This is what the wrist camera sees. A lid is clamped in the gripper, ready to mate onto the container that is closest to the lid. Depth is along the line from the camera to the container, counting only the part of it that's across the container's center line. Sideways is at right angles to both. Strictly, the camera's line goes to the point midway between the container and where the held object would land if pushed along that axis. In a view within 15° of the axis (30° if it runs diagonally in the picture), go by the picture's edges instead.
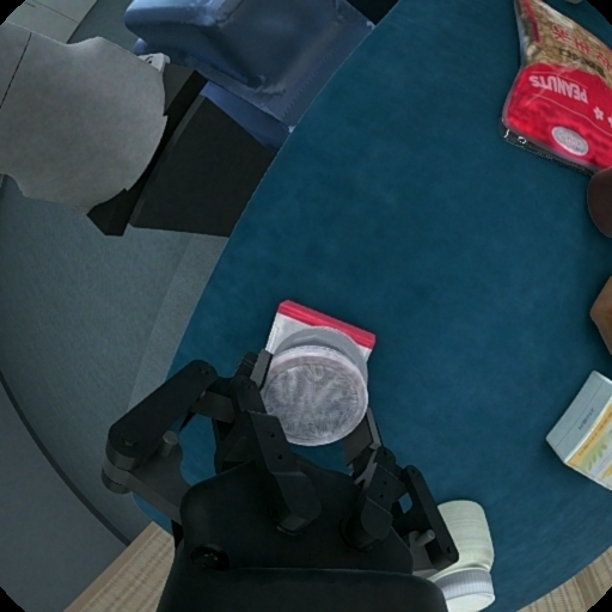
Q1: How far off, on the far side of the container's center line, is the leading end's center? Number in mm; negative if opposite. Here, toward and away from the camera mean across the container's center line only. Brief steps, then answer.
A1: Leading end at (310, 395), container at (314, 382)
Gap along the axis ≈ 9.3 mm
Pushed straight on, it lands at (314, 388)
Its miss has a component of 5.1 px to the far side
Scale that way ≈ 1.47 px/mm
Offset = 5.1 / 1.47 = 3.5 mm
Answer: 3.5
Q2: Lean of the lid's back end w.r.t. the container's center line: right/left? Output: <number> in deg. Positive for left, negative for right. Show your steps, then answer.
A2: Leading end at (310, 395)
10 mm back along its center line: (310, 405)
If it were straight, that would be at (306, 403)
The difference has a component of 4.6 px right
At about 1.85 px/mm, that's 4.6 / 1.85 = 2.5 mm
Its back end leans asin(2.5 / 10) = 14° that way, so its leading end points left
Answer: -14
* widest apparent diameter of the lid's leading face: 109 px
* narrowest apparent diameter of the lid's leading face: 90 px
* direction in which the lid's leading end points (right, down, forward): [0.02, -0.26, 0.97]
